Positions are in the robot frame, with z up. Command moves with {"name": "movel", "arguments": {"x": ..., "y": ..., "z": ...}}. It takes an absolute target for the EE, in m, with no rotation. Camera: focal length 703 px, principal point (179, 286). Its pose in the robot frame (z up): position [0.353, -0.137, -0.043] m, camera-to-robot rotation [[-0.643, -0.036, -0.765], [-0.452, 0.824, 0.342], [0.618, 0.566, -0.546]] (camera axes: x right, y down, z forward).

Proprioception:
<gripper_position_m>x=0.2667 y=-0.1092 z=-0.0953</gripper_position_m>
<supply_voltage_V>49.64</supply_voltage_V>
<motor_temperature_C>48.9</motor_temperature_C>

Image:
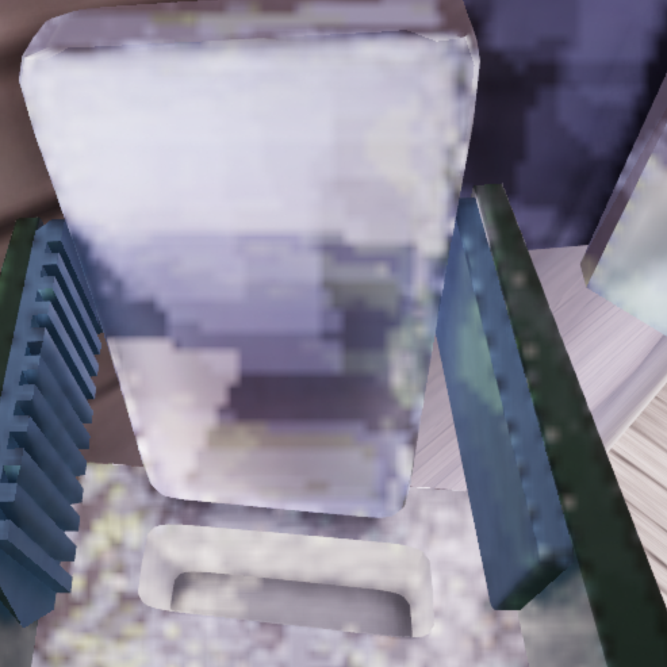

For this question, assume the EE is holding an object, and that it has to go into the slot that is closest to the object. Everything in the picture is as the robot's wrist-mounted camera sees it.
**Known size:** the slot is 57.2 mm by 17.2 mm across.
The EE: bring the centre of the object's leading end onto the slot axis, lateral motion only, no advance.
{"name": "movel", "arguments": {"x": 0.2744, "y": -0.1011, "z": -0.0819}}
